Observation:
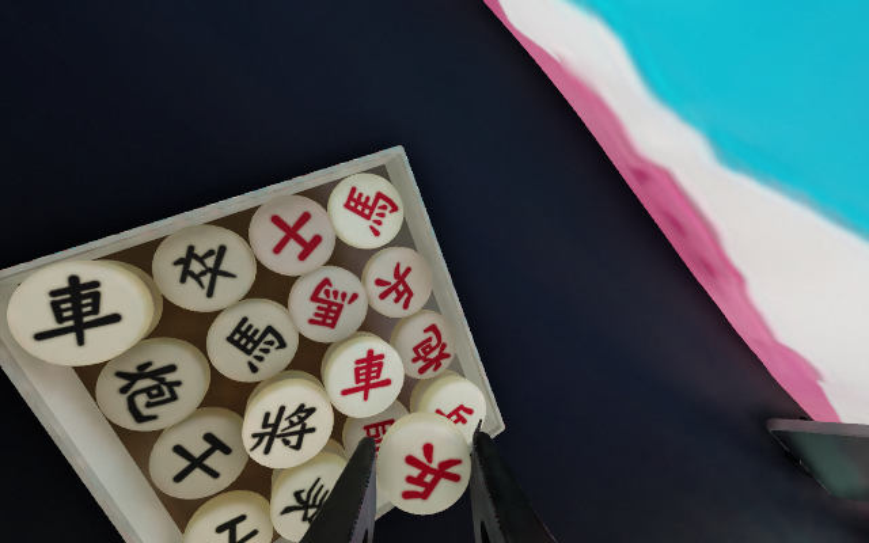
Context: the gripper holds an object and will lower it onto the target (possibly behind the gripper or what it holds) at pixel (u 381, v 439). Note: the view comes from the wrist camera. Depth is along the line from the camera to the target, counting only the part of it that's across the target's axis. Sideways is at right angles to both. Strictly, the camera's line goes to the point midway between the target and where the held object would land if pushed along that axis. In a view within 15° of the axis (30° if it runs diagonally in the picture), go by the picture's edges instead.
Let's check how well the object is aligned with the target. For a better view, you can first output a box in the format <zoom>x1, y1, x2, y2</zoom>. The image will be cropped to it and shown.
<zoom>290, 310, 510, 530</zoom>
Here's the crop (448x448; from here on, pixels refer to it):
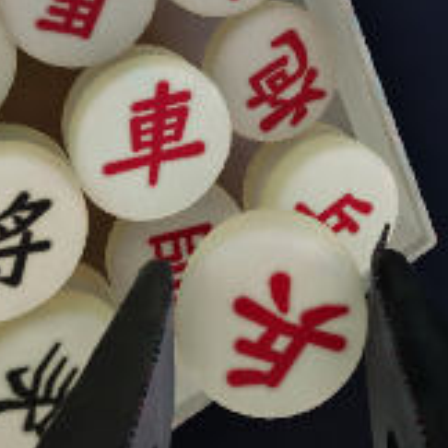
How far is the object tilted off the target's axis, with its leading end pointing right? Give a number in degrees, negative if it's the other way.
18.6
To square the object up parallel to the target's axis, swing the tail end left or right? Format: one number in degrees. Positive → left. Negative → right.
-18.6
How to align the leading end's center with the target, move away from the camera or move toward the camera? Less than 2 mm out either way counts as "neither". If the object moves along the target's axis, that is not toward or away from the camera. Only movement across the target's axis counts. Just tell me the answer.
Away
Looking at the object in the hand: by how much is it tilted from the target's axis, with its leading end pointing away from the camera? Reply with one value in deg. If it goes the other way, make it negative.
12.8
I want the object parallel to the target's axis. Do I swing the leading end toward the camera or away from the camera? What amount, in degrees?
12.8° toward
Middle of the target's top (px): (186, 264)
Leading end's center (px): (271, 292)
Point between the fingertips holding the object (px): (272, 285)
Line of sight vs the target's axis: 32.6°
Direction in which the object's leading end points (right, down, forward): [-0.02, -0.04, 1.00]
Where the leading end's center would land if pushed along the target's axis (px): (212, 206)
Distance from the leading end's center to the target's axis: 11 mm
